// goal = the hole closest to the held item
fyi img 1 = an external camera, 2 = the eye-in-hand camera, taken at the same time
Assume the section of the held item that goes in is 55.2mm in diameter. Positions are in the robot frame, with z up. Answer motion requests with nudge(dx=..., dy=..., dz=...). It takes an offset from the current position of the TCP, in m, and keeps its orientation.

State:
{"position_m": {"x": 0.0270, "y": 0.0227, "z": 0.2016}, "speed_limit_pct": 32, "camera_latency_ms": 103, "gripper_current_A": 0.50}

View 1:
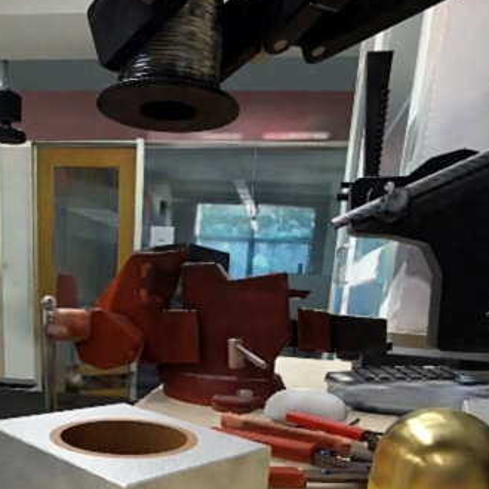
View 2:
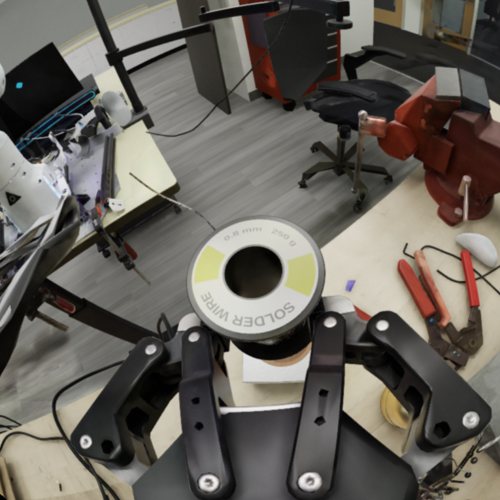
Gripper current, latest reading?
0.50 A
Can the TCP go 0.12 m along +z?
nudge(dx=0.0000, dy=0.0000, dz=0.1200)
